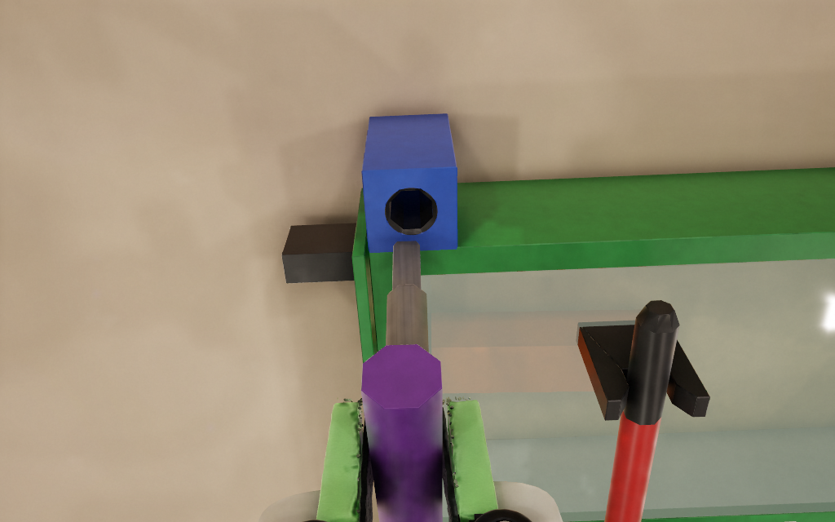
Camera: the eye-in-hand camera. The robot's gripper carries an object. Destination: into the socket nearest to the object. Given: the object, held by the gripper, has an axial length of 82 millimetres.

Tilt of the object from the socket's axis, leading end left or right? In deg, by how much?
0°
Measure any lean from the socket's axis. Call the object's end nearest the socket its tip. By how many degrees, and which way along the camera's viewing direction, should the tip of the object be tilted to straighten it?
12° away from the camera
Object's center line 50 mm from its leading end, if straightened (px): (407, 351)
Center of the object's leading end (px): (406, 248)
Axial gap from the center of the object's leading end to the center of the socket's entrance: 4.5 mm
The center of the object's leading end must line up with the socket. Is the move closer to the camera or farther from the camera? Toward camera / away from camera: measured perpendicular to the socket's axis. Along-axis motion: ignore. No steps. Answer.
Closer
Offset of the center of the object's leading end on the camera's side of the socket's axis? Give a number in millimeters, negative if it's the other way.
-10.1
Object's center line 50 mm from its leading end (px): (407, 381)
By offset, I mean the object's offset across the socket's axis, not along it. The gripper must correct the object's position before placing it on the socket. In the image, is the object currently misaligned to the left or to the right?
To the left
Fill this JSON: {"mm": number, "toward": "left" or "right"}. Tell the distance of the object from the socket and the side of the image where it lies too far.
{"mm": 1.4, "toward": "left"}
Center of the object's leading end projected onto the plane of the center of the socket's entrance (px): (406, 241)
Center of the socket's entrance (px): (411, 211)
